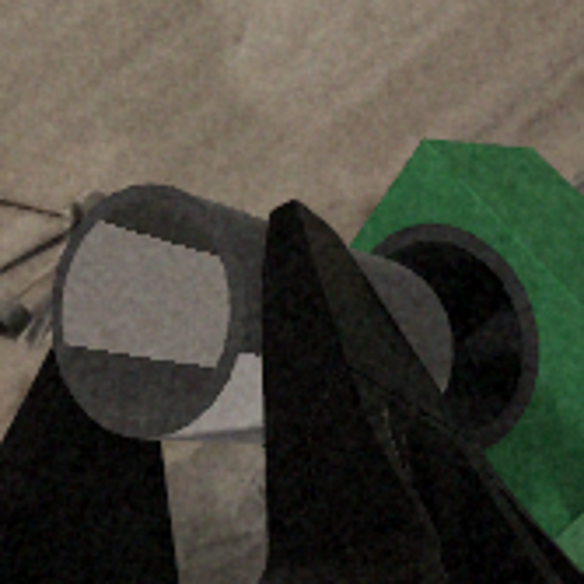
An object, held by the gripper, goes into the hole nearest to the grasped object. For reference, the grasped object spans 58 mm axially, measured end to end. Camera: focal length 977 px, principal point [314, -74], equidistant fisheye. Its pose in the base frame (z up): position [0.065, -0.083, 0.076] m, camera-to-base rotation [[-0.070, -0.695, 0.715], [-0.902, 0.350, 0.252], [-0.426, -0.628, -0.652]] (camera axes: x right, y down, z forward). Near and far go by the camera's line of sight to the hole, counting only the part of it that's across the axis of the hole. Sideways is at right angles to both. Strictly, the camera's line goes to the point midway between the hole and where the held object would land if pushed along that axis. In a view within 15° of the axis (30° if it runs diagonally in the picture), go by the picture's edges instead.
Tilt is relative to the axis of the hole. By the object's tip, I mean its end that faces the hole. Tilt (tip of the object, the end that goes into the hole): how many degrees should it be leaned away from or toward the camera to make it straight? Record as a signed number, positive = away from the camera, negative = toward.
-13°

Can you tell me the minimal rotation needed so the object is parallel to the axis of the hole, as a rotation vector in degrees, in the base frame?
[-14, -6, -2]

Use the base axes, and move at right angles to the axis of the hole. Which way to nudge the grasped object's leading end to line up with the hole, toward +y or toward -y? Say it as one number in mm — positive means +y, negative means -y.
-1.8

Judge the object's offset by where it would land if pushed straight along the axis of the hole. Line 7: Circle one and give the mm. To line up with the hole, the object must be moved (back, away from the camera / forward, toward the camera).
Forward, toward the camera, 2.0 mm

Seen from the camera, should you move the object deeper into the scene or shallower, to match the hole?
Shallower

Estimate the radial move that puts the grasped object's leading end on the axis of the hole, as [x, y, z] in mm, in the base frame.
[-0.5, -1.8, 0.6]

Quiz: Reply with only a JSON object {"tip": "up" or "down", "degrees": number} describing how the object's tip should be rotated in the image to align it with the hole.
{"tip": "up", "degrees": 8}

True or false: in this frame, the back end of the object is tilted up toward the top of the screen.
True
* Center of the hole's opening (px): [434, 340]
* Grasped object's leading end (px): [364, 350]
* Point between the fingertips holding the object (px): [192, 277]
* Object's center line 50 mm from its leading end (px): [178, 316]
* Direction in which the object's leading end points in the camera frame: [0.54, 0.43, 0.73]
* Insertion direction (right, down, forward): [0.70, 0.22, 0.68]
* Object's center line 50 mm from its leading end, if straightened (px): [124, 373]
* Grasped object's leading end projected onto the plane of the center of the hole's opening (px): [426, 341]
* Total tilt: 15 deg
